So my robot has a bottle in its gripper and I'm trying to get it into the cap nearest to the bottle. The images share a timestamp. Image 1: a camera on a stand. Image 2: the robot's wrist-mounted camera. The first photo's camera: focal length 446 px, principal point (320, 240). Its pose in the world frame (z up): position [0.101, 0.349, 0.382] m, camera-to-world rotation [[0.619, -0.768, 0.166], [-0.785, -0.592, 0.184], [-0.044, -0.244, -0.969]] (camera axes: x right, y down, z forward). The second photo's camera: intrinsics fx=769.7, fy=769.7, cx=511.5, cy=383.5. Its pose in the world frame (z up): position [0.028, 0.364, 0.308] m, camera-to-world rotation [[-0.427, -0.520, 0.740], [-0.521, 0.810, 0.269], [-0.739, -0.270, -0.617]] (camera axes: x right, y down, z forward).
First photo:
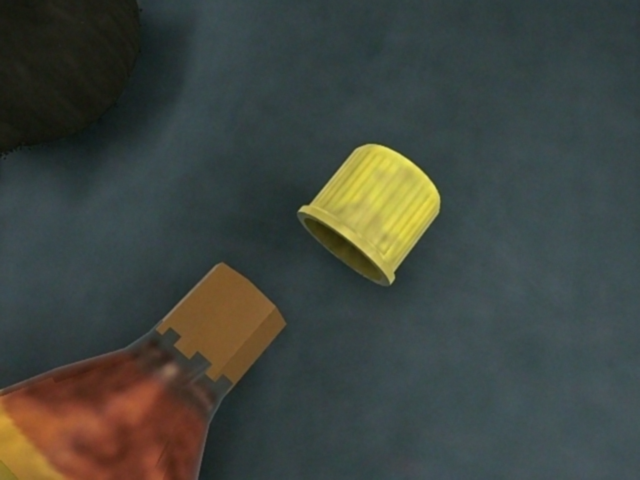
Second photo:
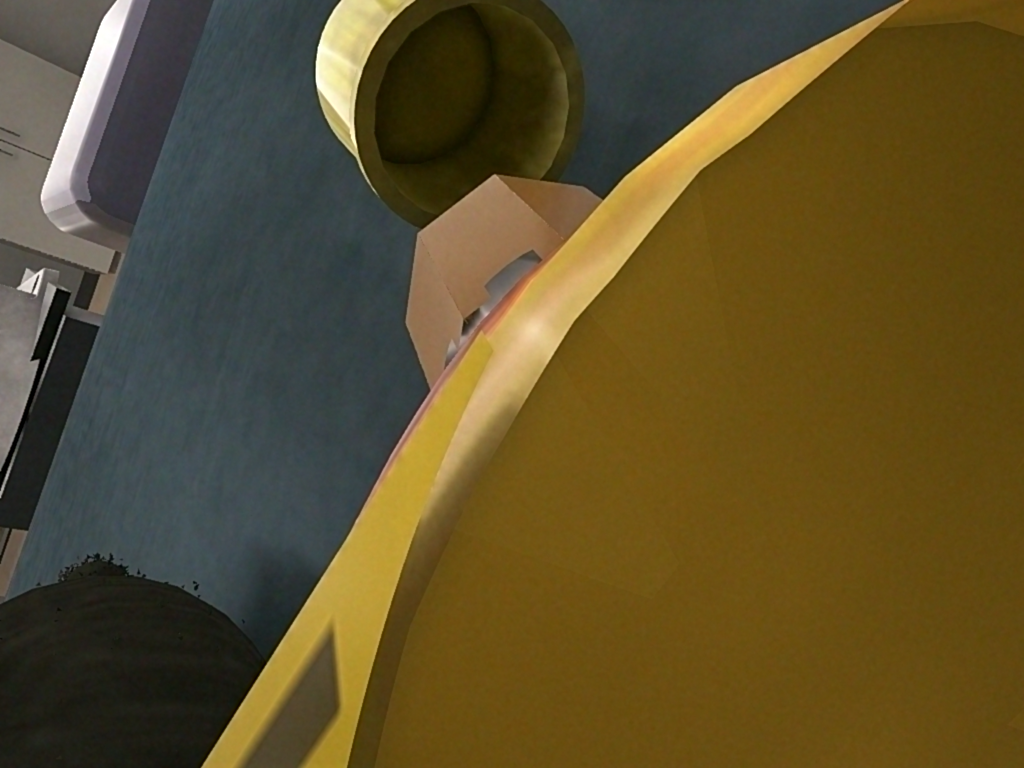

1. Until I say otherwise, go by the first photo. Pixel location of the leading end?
(250, 293)
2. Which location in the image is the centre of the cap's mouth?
(342, 249)
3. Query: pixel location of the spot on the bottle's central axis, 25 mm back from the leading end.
(185, 364)
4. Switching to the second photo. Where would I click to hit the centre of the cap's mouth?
(476, 118)
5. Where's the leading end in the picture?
(518, 288)
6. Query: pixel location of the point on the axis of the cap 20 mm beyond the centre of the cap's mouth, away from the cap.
(545, 165)
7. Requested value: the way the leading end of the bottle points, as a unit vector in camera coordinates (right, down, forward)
[-0.26, -0.46, 0.85]
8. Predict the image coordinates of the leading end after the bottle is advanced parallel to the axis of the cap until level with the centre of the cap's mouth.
(437, 209)
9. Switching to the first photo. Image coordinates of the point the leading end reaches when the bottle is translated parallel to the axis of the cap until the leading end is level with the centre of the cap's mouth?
(307, 224)
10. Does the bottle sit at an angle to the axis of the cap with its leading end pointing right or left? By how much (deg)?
3° right
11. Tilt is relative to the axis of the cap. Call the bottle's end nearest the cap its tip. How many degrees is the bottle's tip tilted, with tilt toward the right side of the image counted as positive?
3°
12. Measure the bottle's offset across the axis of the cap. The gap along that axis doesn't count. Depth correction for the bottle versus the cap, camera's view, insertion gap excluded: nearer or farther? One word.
nearer
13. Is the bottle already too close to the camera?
No
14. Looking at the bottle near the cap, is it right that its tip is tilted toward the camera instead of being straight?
No
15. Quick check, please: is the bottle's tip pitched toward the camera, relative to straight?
No
